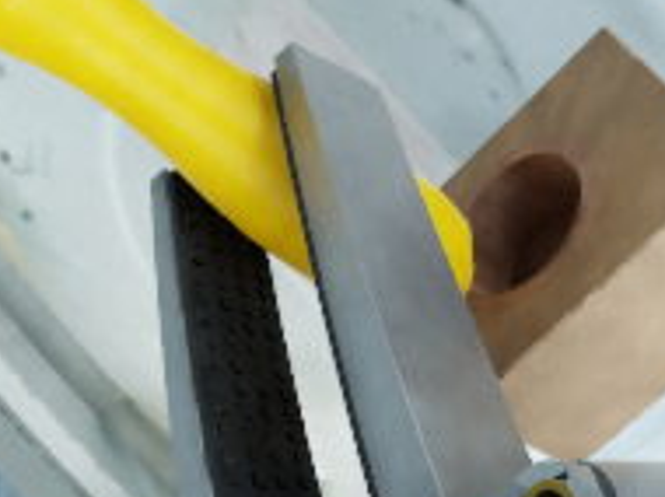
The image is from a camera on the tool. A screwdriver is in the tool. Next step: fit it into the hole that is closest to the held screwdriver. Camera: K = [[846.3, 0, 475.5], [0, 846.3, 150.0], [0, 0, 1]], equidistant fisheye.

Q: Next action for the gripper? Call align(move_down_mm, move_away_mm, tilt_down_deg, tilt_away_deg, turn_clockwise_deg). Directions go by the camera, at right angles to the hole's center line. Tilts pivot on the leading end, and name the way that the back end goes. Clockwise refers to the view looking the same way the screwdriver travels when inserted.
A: align(-18.4, -0.7, 0, -2, 0)
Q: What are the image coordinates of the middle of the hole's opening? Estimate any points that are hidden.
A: [515, 221]
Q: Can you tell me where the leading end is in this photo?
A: [447, 284]
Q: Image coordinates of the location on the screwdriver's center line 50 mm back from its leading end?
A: [249, 149]
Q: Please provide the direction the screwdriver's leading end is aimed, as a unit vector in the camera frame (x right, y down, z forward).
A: [0.68, 0.54, 0.50]
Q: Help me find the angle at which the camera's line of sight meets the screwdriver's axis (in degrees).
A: 56.4°
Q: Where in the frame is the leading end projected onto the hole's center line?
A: [501, 211]
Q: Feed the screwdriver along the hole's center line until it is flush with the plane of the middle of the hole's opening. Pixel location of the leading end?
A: [461, 293]
